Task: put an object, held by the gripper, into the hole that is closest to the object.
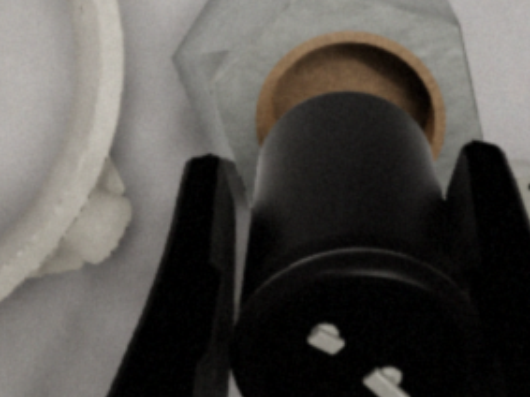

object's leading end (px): (345, 165)
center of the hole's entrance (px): (350, 125)
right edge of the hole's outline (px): (434, 129)
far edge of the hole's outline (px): (346, 200)
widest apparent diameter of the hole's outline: 169 px
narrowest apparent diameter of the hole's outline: 158 px
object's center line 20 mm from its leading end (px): (350, 239)
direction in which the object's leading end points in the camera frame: [-0.05, -0.52, 0.85]
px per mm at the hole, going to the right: 5.5
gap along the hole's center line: 18 mm
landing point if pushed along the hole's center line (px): (347, 125)
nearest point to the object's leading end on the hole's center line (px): (348, 164)

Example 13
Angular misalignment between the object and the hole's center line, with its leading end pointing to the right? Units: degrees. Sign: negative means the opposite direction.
-3

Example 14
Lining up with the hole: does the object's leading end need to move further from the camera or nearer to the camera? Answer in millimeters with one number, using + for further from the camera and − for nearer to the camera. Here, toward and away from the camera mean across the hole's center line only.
0

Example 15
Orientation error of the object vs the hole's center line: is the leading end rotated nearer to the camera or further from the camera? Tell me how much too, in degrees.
nearer, 7°

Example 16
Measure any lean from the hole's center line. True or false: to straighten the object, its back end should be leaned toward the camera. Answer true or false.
true
